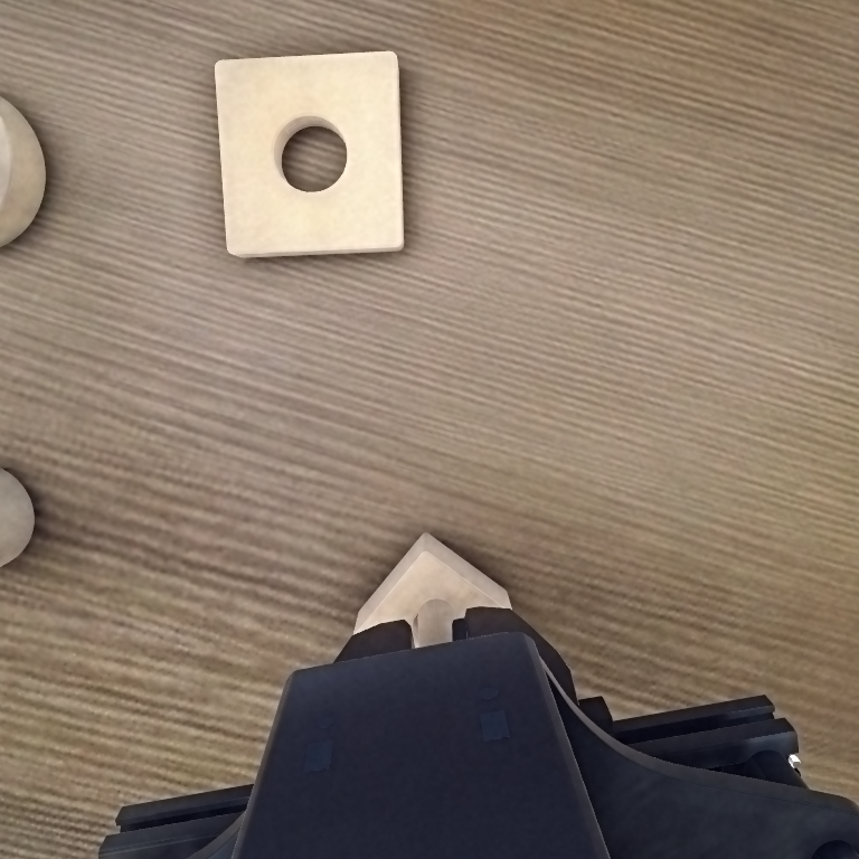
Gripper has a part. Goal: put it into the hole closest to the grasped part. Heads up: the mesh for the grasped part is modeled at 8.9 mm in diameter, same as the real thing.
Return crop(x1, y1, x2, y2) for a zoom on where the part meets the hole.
crop(360, 530, 500, 670)
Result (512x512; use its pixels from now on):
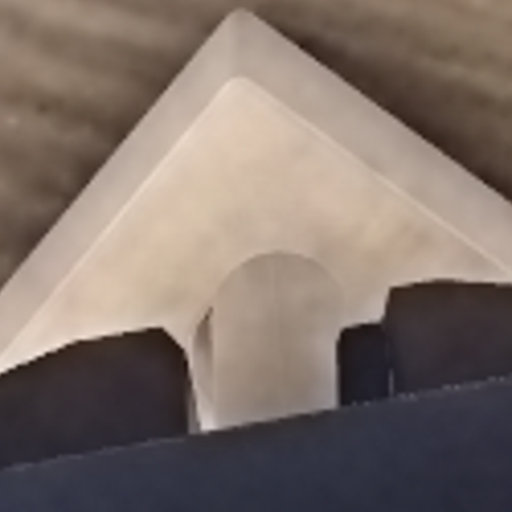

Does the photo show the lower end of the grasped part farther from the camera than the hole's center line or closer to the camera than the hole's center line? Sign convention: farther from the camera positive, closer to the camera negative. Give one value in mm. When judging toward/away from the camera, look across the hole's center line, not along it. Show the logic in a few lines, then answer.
Leading end at x=279, y=311, hole at x=260, y=358
Gap along the axis ≈ 9.1 mm
Pushed straight in, it lands at x=277, y=259
Its miss has a component of 98.9 px closer to the camera
Scale that way ≈ 13.88 px/mm
Offset = 98.9 / 13.88 = 7.1 mm
=> -7.1

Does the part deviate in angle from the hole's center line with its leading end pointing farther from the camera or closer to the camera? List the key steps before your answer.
If it were straight, the part would be seen about 22° from end-on
It's seen about 26° from end-on
Its tail end leans 26 - 22 = 4° farther from the camera, so its leading end points closer to the camera
=> closer

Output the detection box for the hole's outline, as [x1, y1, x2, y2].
[190, 291, 331, 425]

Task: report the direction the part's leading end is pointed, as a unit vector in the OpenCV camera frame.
[-0.03, -0.20, 0.98]

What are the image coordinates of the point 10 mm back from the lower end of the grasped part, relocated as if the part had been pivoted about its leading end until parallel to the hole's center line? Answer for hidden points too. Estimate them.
x=280, y=374
